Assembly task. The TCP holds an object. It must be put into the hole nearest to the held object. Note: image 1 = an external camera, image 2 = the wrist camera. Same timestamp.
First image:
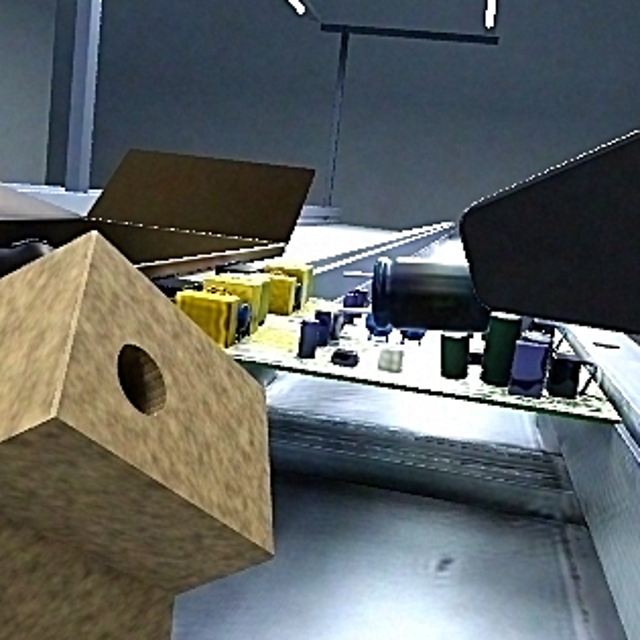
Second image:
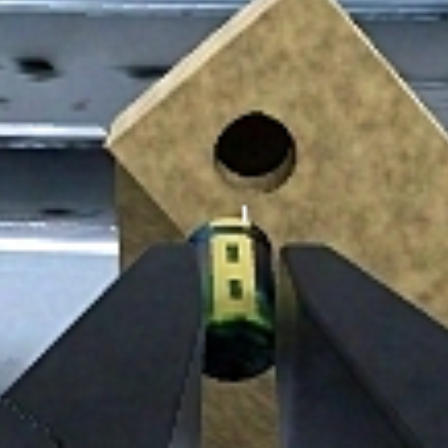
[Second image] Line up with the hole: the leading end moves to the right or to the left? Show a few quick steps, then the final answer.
Leading end at [226, 220], hole at [255, 154]
Gap along the axis ≈ 30.8 mm
Pushed straight in, it lands at [221, 156]
Its miss has a component of 33.5 px to the left
Scale that way ≈ 8.37 px/mm
Offset = 33.5 / 8.37 = 4.0 mm
Final answer: right

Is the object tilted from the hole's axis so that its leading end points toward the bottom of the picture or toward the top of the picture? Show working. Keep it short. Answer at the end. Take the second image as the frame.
Leading end at [226, 220]
10 mm back along its center line: [230, 293]
If it were straight, that would be at [228, 249]
The difference has a component of 47.0 px toward the bottom of the picture
At about 10.69 px/mm, that's 47.0 / 10.69 = 4.4 mm
Its tail end leans asin(4.4 / 10) = 26° that way, so its leading end points toward the top of the picture
Final answer: up

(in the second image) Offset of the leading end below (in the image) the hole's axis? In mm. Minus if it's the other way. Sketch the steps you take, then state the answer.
Leading end at [226, 220], hole at [255, 154]
Gap along the axis ≈ 30.8 mm
Pushed straight in, it lands at [221, 156]
Its miss has a component of 2.2 px toward the bottom of the picture
Scale that way ≈ 8.18 px/mm
Offset = 2.2 / 8.18 = 0.3 mm
Final answer: 0.3
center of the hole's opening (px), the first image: [142, 379]
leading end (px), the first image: [340, 292]
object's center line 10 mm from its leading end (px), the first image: [425, 294]
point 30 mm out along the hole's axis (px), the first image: [340, 288]
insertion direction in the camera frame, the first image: [-0.89, 0.41, 0.20]
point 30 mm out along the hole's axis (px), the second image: [267, 216]
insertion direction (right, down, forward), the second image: [0.04, -0.20, 0.98]
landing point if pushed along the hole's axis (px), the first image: [127, 389]
